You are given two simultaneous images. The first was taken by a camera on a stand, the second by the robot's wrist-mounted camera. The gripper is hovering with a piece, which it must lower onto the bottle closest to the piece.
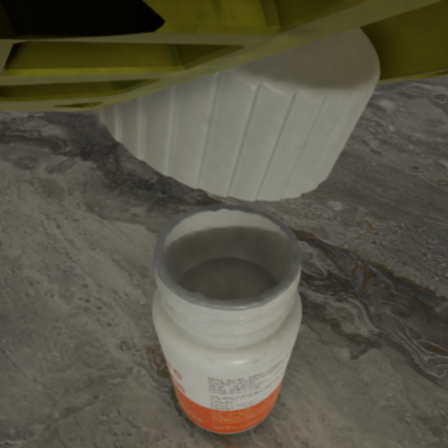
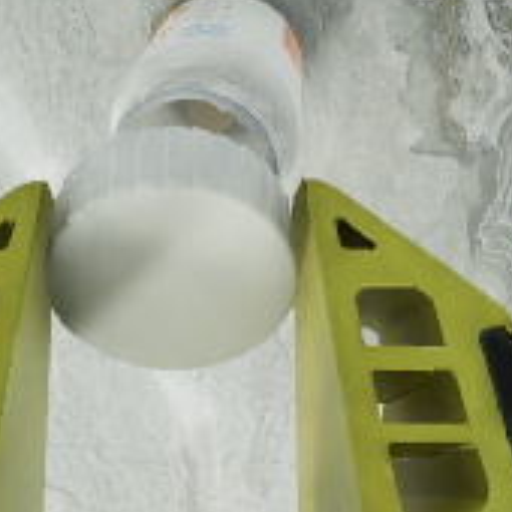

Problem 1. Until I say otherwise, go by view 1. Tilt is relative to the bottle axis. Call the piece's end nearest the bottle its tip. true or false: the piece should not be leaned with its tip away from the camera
true

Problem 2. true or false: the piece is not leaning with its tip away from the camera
false

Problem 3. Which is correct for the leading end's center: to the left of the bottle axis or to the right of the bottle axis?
Left

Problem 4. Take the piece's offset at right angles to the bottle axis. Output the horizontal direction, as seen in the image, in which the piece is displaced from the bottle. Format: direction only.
left

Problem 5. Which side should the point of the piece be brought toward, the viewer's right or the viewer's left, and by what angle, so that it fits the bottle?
The viewer's right, 13°
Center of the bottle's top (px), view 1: (228, 249)
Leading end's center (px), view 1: (223, 115)
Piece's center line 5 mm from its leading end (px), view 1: (230, 83)
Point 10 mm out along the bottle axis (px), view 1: (228, 213)
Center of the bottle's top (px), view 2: (191, 172)
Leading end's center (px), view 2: (172, 227)
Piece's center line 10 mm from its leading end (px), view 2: (171, 265)
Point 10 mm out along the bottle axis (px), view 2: (184, 192)
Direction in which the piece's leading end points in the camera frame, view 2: [0.01, -0.60, 0.80]
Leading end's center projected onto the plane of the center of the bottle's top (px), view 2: (192, 163)
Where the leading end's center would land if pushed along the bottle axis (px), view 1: (224, 244)
